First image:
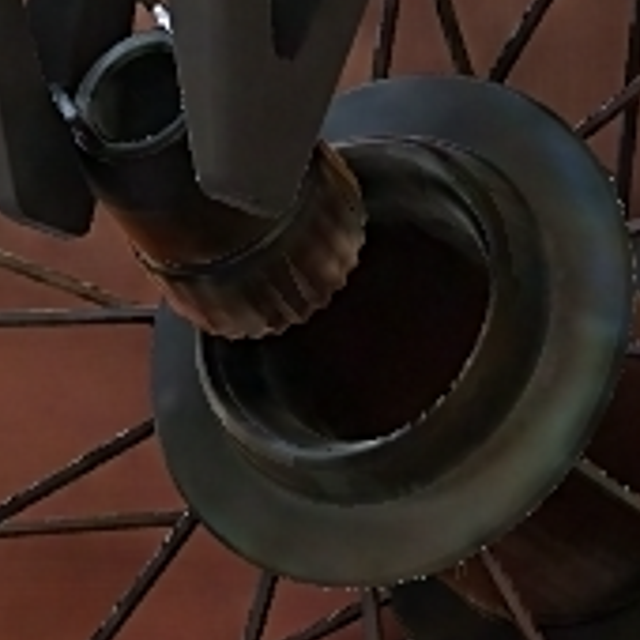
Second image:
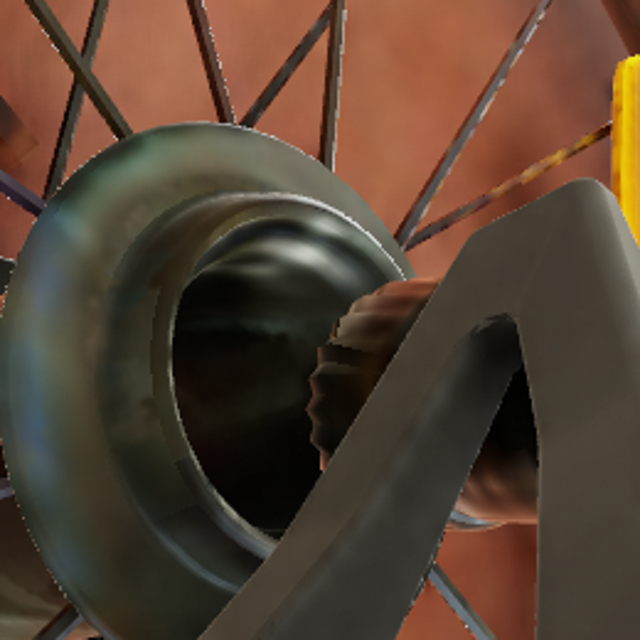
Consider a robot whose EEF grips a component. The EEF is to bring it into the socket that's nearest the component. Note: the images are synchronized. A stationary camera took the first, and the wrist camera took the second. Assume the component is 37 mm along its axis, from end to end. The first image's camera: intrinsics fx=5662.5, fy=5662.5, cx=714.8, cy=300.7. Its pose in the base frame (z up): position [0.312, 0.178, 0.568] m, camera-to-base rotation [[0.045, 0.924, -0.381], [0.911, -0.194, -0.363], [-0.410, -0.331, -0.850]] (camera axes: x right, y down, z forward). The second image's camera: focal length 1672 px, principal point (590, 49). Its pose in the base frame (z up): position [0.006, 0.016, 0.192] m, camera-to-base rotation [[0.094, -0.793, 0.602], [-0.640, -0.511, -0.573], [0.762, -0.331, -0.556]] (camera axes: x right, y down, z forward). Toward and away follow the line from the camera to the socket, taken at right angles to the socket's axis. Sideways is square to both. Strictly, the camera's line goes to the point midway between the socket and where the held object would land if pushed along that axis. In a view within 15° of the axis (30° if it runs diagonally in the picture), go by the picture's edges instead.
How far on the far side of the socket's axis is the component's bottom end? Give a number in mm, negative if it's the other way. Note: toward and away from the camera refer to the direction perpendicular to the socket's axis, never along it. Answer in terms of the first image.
5

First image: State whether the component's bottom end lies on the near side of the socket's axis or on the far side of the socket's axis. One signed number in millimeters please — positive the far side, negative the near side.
5

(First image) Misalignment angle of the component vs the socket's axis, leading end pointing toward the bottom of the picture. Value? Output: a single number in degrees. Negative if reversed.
10

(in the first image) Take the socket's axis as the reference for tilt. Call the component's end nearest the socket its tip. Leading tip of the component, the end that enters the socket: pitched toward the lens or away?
Toward the lens

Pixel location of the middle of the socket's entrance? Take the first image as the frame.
(347, 298)

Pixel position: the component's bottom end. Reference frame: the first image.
(275, 255)

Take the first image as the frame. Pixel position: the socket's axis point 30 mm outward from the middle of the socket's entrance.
(212, 202)

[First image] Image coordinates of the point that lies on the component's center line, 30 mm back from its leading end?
(146, 99)

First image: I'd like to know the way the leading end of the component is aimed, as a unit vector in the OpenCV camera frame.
[0.39, 0.53, 0.76]

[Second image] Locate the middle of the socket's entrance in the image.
(314, 374)

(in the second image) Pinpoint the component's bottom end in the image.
(395, 403)

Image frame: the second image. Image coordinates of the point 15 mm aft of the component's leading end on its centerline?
(497, 400)

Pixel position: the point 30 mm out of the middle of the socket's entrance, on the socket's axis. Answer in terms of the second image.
(536, 301)

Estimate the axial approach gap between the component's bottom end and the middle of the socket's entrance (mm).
8 mm

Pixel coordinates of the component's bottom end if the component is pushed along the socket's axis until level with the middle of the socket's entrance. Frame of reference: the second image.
(340, 420)

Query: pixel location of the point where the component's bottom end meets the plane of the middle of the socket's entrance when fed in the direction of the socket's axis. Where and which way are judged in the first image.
(311, 280)
